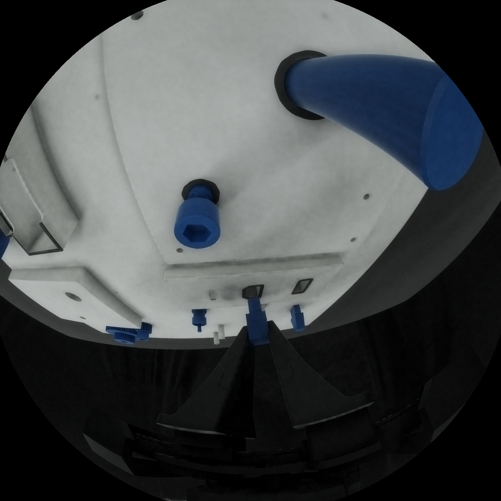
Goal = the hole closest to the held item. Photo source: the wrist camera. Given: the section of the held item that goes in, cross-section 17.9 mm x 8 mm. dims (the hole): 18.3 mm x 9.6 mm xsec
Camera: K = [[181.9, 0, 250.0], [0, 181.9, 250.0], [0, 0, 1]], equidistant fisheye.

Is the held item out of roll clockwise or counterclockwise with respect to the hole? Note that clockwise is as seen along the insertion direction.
Counterclockwise

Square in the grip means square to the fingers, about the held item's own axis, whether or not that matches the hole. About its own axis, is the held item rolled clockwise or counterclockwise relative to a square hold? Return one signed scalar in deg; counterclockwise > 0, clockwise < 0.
-7
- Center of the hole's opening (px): [252, 292]
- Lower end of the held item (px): [254, 303]
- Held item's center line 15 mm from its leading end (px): [257, 323]
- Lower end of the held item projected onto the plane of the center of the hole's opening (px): [253, 293]
